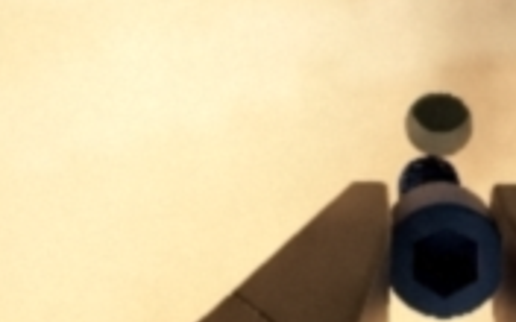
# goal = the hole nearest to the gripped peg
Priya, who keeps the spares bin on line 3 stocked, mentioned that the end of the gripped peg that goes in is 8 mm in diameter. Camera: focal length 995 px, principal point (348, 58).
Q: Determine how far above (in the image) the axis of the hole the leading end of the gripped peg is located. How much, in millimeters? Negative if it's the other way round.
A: -6.2
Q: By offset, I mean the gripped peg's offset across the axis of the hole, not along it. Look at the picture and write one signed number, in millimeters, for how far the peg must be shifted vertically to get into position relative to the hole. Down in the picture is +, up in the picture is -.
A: -6.2 mm
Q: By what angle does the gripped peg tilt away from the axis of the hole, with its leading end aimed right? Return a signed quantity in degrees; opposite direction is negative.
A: -5
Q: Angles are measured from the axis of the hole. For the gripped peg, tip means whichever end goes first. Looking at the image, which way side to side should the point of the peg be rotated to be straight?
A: Right
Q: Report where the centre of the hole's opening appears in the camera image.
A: (439, 124)
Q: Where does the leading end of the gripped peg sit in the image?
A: (428, 184)
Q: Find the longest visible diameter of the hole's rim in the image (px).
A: 66
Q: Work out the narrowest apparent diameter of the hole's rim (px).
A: 63
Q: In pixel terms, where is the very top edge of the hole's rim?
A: (439, 92)
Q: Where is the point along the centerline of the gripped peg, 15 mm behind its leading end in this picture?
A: (436, 221)
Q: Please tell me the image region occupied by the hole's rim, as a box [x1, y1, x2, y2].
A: [406, 92, 472, 156]
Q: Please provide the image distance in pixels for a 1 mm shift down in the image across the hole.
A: 7.1
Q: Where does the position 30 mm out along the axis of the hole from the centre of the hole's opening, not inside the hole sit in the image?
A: (433, 188)
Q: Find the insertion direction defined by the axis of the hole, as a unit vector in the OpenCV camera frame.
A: [0.11, -0.16, 0.98]
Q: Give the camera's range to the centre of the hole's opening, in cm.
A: 13.7 cm
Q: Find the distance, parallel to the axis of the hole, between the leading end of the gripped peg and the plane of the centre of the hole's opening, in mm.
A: Unclear from nearly end-on: roughly 0 to 11 mm. A side view would help.
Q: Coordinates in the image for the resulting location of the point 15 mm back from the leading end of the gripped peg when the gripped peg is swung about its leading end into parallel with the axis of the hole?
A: (424, 221)
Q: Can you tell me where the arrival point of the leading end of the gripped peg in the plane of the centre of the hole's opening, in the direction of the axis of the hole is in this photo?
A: (430, 168)
